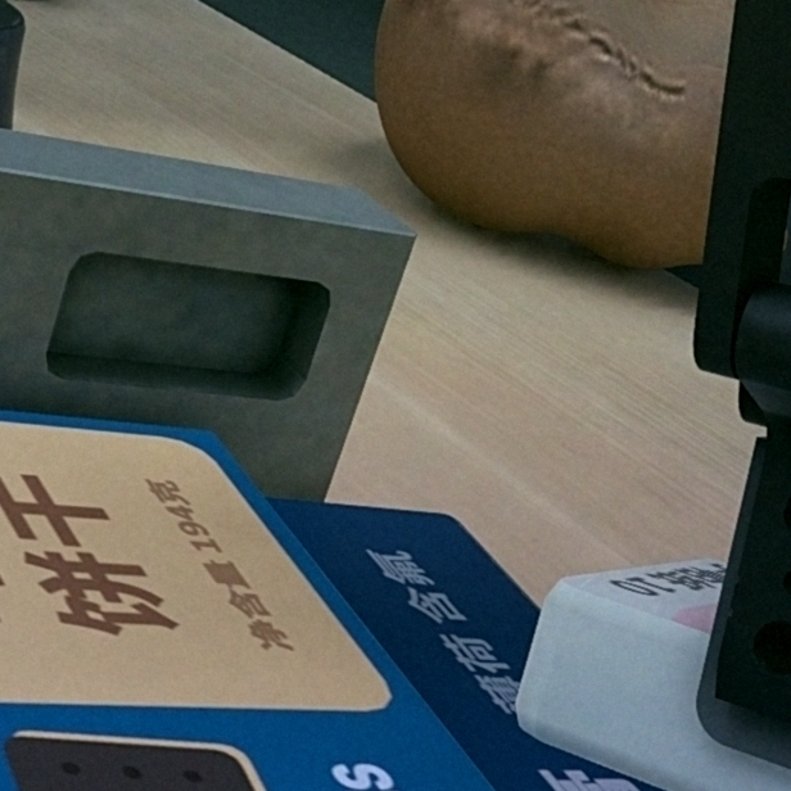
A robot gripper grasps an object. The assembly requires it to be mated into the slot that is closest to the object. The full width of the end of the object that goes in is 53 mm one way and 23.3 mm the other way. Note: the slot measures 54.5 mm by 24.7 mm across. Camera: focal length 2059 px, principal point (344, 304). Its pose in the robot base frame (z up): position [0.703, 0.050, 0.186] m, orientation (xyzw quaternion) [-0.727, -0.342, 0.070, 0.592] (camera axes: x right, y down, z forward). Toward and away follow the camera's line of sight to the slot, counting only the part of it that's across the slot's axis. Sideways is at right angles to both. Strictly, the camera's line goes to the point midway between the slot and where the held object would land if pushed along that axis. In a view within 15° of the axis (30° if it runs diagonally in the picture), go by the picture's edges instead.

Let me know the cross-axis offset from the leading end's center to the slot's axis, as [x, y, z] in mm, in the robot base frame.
[-5.2, -12.1, -4.7]
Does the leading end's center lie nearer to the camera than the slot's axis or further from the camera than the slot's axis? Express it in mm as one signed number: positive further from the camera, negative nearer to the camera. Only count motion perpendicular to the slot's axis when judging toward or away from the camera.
8.7
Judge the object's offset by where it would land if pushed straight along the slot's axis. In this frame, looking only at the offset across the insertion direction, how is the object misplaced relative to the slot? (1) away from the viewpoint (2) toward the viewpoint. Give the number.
1
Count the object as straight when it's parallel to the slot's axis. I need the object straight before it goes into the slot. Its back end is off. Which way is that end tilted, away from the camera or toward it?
Away from the camera.
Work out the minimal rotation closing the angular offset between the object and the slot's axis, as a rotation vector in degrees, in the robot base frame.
[3, 8, -24]
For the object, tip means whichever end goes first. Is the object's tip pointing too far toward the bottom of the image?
Yes
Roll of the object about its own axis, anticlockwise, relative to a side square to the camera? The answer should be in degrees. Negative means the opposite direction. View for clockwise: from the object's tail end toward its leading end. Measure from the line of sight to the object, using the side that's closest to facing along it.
14
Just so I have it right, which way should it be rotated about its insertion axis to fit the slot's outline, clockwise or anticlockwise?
Anticlockwise
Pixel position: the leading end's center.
(602, 633)
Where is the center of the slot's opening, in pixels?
(192, 329)
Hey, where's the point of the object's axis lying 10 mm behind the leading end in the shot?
(665, 659)
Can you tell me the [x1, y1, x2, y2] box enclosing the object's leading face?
[501, 555, 690, 722]
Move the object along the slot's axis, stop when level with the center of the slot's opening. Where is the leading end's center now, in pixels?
(262, 313)
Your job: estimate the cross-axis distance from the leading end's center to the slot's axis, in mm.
13.9 mm
